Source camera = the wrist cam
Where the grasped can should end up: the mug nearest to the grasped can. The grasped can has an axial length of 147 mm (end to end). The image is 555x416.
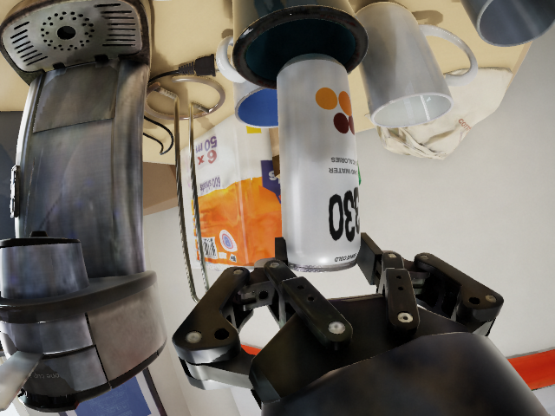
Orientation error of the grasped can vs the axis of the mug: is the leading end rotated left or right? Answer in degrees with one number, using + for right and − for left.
4.9
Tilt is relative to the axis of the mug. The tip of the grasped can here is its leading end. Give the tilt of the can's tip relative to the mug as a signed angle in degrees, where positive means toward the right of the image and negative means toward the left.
+4.9°
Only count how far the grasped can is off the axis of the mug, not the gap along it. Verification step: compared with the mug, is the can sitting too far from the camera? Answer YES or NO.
YES
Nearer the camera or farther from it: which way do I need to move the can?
Nearer the camera.
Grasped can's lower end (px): [311, 69]
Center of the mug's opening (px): [301, 57]
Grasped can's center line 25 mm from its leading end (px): [314, 96]
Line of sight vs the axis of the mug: 53.1°
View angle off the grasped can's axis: 57.1°
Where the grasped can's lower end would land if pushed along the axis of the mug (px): [309, 63]
